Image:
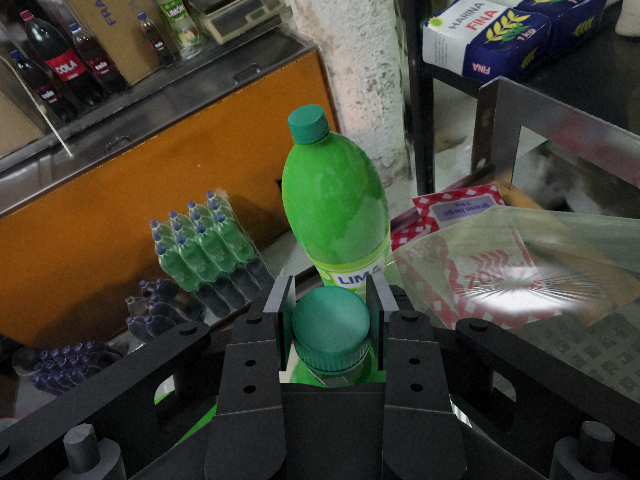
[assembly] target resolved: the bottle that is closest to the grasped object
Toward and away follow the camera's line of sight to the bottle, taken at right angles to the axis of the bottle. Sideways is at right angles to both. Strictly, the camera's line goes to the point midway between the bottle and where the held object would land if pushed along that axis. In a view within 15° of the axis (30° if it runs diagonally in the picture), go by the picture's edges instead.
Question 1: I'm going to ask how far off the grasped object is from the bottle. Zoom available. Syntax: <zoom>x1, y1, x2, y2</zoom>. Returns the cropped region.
<zoom>260, 260, 420, 420</zoom>
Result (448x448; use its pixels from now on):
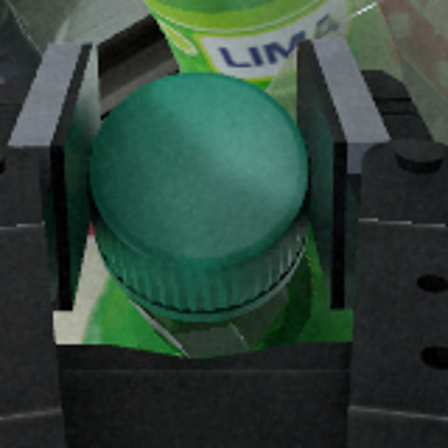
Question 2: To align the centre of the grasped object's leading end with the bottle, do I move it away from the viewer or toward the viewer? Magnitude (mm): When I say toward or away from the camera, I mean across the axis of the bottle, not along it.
Away, 4 mm
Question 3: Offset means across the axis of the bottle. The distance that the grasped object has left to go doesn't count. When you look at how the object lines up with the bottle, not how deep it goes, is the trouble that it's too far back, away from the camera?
No
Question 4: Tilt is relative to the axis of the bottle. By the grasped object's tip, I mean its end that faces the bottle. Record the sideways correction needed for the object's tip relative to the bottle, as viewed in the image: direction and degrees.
Right, 12°
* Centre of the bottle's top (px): (197, 255)
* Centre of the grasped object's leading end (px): (200, 215)
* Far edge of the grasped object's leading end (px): (151, 133)
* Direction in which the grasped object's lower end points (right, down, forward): [0.04, 0.65, 0.76]
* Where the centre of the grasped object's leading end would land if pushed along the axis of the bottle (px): (229, 264)
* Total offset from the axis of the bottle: 6 mm
